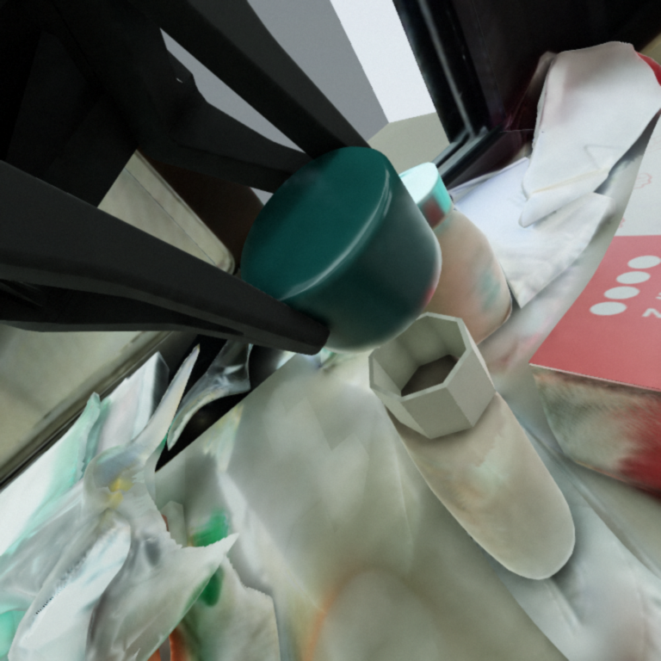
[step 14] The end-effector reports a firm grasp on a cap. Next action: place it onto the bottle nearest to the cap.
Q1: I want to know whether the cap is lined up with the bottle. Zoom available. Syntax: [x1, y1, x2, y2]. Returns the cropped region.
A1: [230, 110, 550, 430]
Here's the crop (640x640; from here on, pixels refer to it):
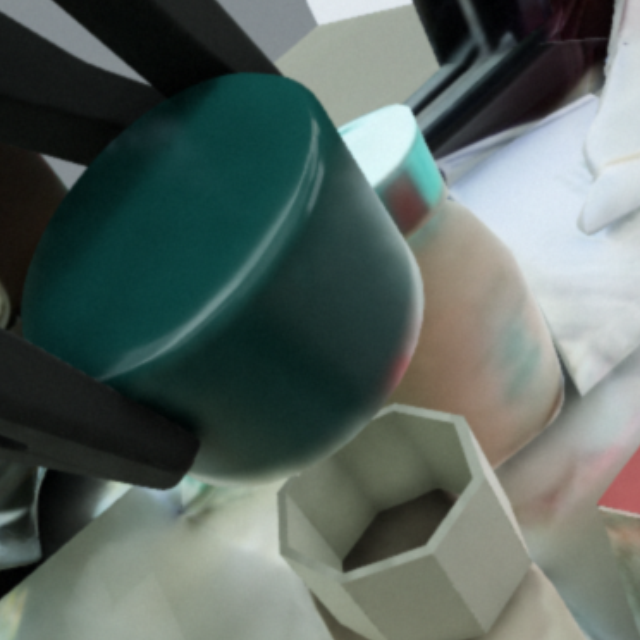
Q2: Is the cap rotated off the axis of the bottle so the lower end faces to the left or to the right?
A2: right
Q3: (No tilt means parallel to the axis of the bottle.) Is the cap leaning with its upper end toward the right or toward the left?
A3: Its upper end is leaning toward the left.
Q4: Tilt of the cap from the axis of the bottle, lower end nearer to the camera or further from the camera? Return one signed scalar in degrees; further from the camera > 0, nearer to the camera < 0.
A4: 15
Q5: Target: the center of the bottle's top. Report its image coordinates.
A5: (370, 485)
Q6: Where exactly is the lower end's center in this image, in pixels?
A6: (269, 342)
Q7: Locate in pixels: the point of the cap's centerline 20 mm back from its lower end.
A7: (160, 232)
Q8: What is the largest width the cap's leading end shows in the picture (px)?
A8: 322 px
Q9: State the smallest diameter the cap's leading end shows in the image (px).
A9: 220 px
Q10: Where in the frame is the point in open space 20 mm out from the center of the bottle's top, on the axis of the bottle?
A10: (298, 380)
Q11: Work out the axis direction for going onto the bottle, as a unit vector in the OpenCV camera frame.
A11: [0.55, 0.65, 0.52]
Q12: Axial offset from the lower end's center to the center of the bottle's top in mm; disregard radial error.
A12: 26.3 mm
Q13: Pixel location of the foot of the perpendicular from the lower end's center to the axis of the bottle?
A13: (271, 341)
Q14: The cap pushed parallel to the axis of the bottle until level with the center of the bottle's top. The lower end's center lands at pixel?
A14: (368, 485)
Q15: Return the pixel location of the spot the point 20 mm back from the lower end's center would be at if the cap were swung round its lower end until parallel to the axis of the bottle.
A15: (168, 195)
